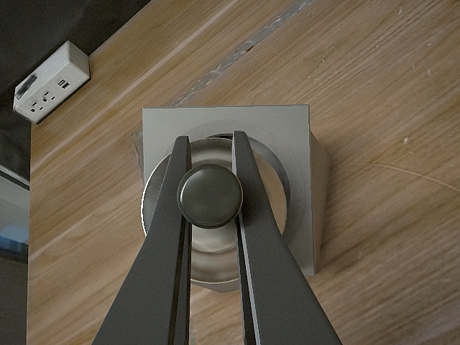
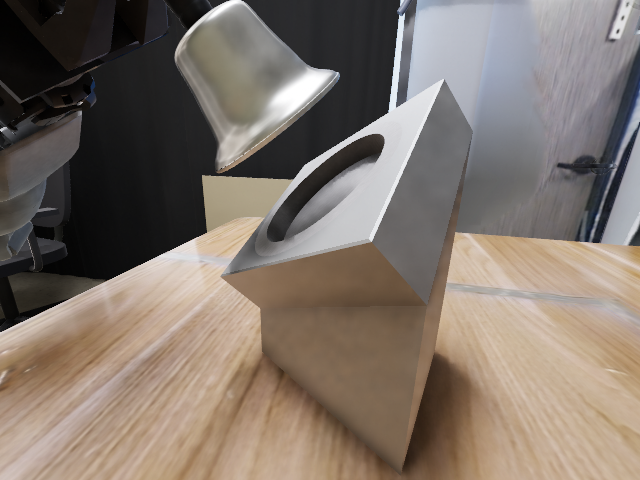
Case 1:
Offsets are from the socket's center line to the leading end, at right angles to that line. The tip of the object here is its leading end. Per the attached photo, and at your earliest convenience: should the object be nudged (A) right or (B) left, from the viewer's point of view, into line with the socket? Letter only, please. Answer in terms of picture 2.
B

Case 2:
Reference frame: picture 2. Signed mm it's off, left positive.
-3 mm

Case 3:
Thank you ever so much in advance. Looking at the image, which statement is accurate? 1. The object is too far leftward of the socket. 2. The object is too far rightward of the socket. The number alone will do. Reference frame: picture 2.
2

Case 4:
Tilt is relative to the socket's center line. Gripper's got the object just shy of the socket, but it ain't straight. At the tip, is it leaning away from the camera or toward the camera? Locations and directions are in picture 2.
Away

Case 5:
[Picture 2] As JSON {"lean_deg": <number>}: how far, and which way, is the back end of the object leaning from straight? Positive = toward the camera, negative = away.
{"lean_deg": 3.2}

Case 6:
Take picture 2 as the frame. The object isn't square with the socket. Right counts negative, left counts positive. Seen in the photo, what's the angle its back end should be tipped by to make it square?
5.1°

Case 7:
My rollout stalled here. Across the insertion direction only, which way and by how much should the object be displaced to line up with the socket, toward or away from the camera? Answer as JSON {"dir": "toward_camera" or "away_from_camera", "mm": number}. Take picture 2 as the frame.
{"dir": "toward_camera", "mm": 11}

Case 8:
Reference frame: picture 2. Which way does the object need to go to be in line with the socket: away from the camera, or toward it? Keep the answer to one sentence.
It needs to go toward the camera.
